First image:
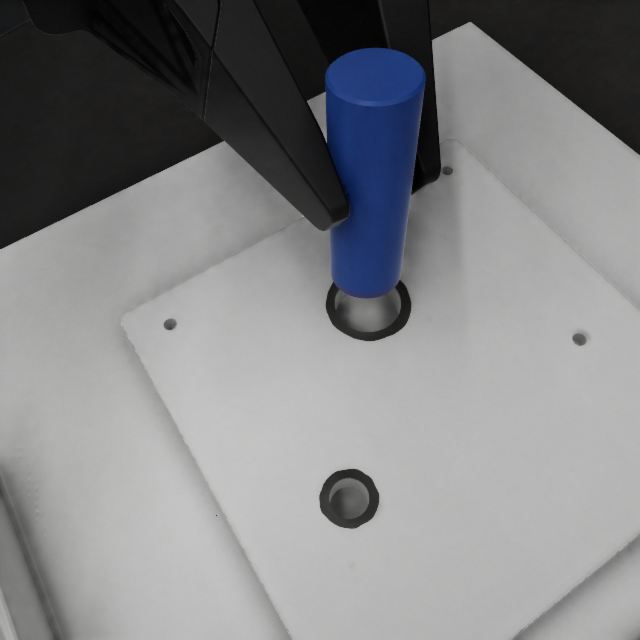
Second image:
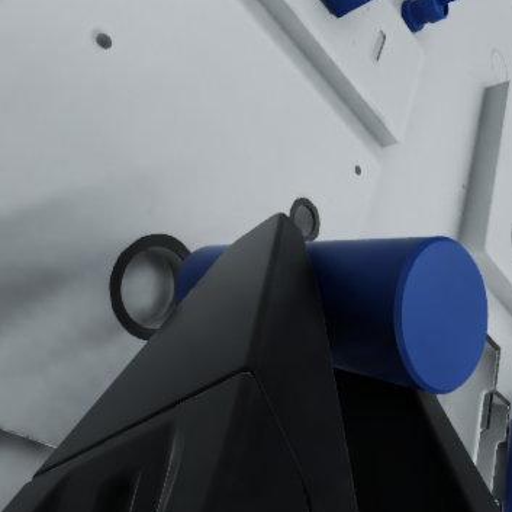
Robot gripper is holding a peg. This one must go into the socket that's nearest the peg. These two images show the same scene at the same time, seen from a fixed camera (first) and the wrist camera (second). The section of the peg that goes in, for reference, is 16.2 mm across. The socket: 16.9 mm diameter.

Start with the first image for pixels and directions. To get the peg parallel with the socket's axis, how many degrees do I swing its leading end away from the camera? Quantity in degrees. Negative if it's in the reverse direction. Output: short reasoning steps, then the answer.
Leading end at (365, 272)
30 mm back along its center line: (371, 169)
If it were straight, that would be at (370, 183)
The difference has a component of 15.6 px further from the camera
At about 4.1 px/mm, that's 15.6 / 4.1 = 3.8 mm
Its tail end leans asin(3.8 / 30) = 7° that way, so its leading end points nearer to the camera
So: 7

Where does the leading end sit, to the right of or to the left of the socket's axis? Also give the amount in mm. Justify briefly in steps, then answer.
Leading end at (365, 272), socket at (367, 302)
Gap along the axis ≈ 16.8 mm
Pushed straight in, it lands at (363, 307)
Its miss has a component of 4.0 px to the left
Scale that way ≈ 3.89 px/mm
Offset = 4.0 / 3.89 = 1.0 mm
So: Left, 1.0 mm

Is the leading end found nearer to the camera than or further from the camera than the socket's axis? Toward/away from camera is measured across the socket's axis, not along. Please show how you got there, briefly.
The first image: leading end at (365, 272), socket at (367, 302)
The second image: leading end at (212, 288), socket at (159, 287)
Let g be the gap along the axis, d the offset away from the first image's camera, and s the offset to the right in the first image
s ≈ -1.0 mm
In the first image it looks 7.0 mm out along the axis: 0.5 g + 0.87 d + 0.01 s = 7.0
In the second image it looks 9.9 mm out along the axis: 0.5 g - 0.8 d - 0.34 s = 9.9
Solving: g = 16.7 mm, d = -1.5 mm
So: Nearer
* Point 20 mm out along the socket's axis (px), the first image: (370, 258)
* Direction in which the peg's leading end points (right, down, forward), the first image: [0.03, 0.58, 0.82]
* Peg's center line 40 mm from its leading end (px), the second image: (377, 305)
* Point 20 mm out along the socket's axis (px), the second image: (215, 286)
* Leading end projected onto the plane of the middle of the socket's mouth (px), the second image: (166, 288)

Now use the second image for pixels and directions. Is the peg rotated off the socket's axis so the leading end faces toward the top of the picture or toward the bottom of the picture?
Up

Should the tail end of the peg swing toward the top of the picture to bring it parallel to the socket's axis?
Yes
